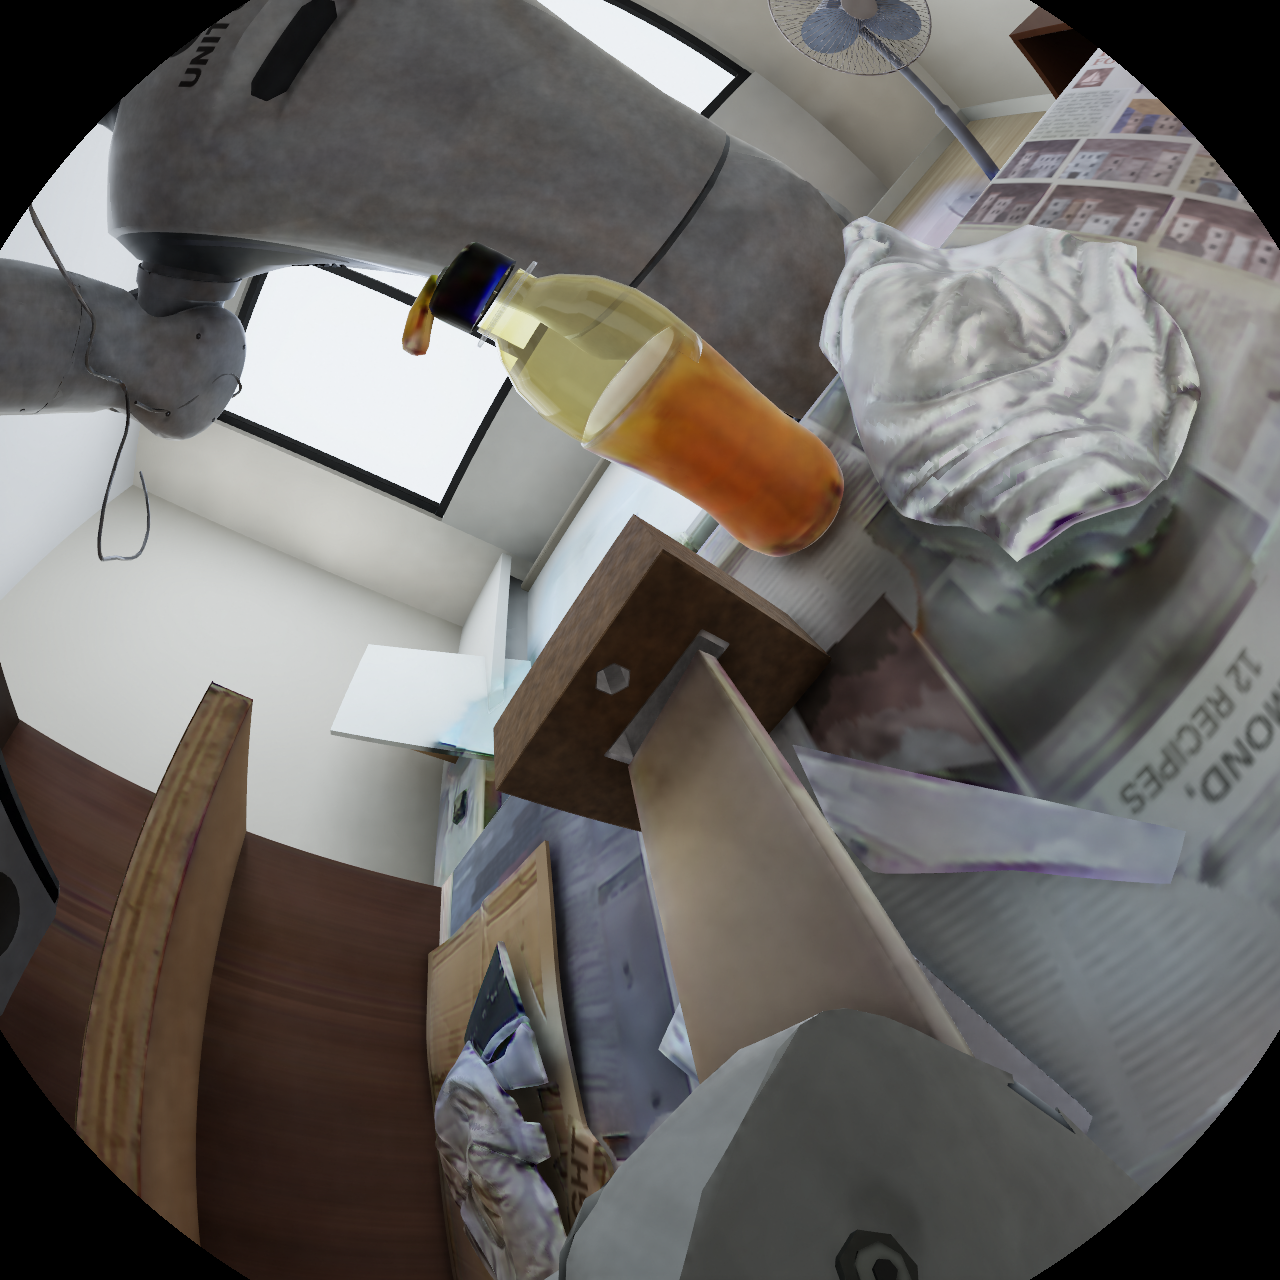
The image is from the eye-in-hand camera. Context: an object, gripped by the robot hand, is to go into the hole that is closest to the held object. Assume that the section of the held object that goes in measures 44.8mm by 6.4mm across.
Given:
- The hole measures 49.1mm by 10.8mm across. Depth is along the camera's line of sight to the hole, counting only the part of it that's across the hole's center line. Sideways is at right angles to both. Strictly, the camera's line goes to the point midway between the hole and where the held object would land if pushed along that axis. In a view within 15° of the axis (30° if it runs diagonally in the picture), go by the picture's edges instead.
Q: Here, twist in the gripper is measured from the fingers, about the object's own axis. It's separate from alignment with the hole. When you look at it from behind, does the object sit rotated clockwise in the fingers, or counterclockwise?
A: clockwise

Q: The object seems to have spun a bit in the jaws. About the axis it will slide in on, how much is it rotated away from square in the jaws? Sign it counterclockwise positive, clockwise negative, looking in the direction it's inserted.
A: -6°
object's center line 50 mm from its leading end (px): [711, 815]
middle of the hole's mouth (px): [664, 702]
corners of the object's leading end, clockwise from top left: [697, 648], [715, 656], [644, 770], [627, 763]

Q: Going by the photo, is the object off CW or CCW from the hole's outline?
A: It's off 5° CCW.

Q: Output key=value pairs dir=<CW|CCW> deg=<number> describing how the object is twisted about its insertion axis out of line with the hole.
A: dir=CCW deg=5

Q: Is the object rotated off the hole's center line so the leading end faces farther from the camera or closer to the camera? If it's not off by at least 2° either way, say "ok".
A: farther

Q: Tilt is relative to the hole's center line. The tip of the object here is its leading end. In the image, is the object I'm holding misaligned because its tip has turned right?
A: Yes

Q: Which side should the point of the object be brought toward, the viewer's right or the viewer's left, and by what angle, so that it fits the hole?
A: The viewer's left, 2°
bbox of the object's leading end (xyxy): [627, 648, 715, 770]

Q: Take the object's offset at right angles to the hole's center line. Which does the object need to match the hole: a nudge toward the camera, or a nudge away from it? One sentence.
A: It needs a nudge toward the camera.

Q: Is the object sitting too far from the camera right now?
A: Yes
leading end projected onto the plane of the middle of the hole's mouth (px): [667, 707]
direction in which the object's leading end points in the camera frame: [-0.14, -0.35, 0.93]
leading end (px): [670, 712]
